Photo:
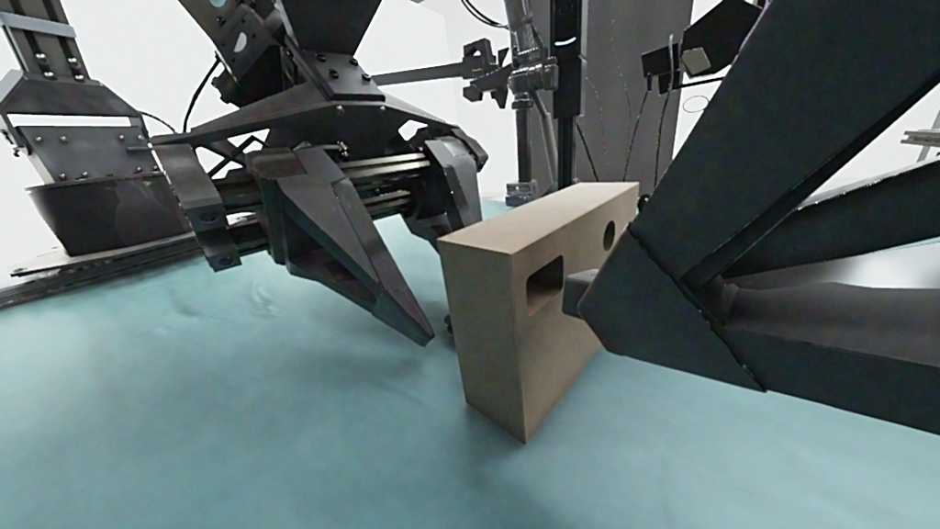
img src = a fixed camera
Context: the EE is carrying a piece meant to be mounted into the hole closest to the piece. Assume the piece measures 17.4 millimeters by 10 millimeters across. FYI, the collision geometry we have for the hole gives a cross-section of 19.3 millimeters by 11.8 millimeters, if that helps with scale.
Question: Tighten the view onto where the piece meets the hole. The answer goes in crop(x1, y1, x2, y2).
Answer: crop(510, 240, 620, 350)
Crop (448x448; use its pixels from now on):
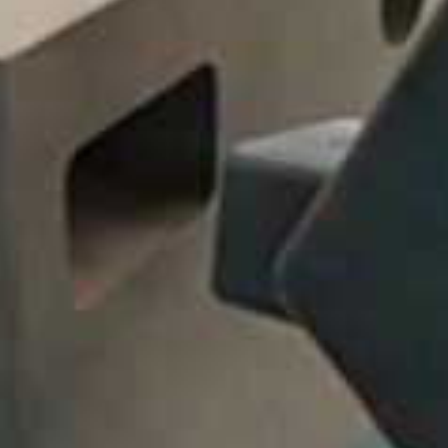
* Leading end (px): (276, 204)
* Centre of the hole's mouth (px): (147, 180)
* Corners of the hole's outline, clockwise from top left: (62, 157), (216, 53), (217, 199), (71, 321)
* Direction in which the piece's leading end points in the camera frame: [-0.69, -0.15, 0.71]
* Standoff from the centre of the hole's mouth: 8.2 mm
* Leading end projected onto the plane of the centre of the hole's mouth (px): (161, 175)
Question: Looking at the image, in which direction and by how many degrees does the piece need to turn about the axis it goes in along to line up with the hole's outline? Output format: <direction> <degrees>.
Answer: counterclockwise 15
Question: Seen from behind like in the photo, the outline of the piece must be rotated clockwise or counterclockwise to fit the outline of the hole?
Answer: counterclockwise
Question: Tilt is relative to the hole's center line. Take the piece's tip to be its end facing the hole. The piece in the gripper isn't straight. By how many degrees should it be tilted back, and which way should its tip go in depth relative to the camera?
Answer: 2°, tip toward the camera
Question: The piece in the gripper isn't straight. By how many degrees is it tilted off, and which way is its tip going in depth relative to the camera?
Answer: 2°, tip away from the camera
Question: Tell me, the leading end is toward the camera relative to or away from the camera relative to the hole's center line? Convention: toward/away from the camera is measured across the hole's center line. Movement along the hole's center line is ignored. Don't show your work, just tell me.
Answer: Away
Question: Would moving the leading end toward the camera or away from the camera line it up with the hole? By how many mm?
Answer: 1.7 mm toward
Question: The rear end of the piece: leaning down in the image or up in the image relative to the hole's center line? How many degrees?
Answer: 1° up
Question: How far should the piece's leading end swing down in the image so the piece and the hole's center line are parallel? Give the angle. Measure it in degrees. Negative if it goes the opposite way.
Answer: -1
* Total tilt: 3°
